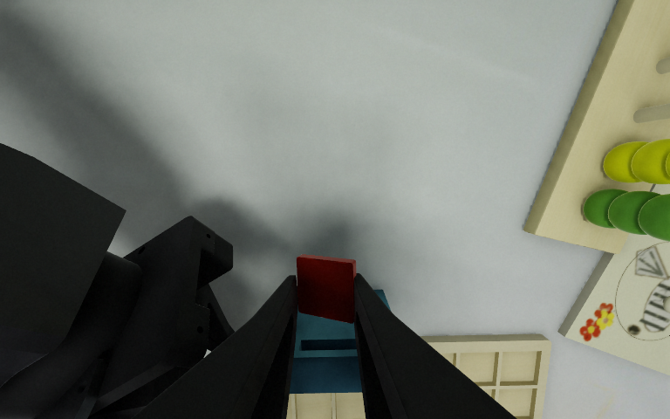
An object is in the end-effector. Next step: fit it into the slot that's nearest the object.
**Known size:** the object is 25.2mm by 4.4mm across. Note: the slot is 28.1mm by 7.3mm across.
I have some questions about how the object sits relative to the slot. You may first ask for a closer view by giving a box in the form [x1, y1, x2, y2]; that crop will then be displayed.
[200, 199, 420, 419]
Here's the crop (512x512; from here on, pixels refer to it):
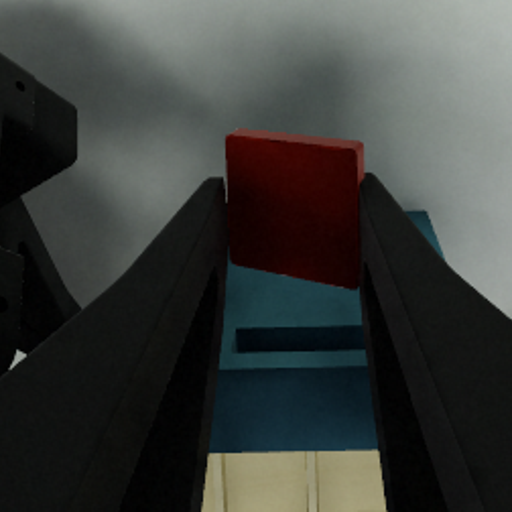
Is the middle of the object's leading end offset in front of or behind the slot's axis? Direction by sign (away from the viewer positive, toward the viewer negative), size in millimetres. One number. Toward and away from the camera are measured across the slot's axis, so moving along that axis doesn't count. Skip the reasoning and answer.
-11
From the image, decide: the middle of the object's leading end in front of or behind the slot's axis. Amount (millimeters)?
in front, 11 mm
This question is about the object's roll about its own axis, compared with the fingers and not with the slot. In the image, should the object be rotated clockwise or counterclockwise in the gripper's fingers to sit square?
counterclockwise
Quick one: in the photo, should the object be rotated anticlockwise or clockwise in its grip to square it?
It should be rotated anticlockwise in its grip.
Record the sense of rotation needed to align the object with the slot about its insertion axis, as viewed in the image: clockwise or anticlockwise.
anticlockwise
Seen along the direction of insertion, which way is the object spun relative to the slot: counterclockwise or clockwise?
It's spun clockwise.
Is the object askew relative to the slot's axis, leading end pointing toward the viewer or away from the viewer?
toward
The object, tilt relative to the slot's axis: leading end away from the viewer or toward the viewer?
toward
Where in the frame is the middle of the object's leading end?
(295, 271)
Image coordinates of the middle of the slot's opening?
(300, 338)
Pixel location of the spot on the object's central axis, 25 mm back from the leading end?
(292, 139)
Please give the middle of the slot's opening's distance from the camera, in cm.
13.5 cm
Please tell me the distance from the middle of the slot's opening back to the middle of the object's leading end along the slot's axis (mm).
22 mm
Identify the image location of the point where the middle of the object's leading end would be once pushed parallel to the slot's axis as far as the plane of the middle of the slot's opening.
(299, 380)
